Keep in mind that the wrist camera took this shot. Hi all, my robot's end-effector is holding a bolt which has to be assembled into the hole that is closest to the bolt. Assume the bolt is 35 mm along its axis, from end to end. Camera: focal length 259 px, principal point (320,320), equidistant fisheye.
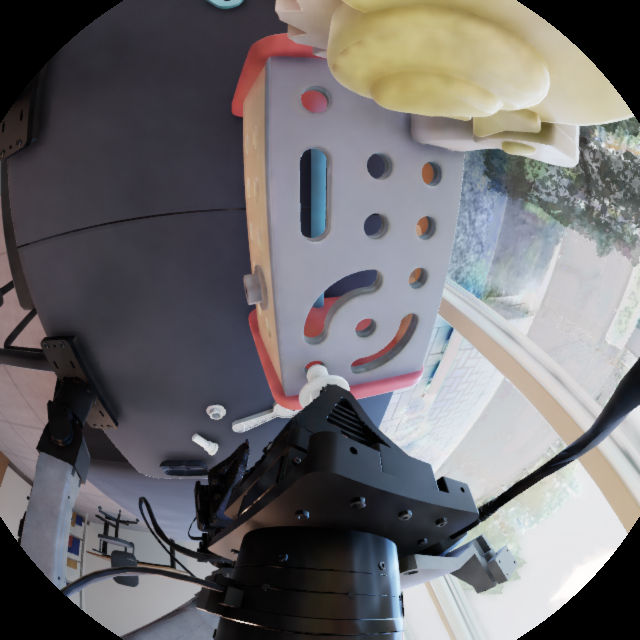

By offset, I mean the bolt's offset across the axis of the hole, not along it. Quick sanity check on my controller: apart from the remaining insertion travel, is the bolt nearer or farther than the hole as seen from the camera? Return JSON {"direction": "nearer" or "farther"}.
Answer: {"direction": "farther"}

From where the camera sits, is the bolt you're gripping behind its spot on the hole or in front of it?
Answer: Behind
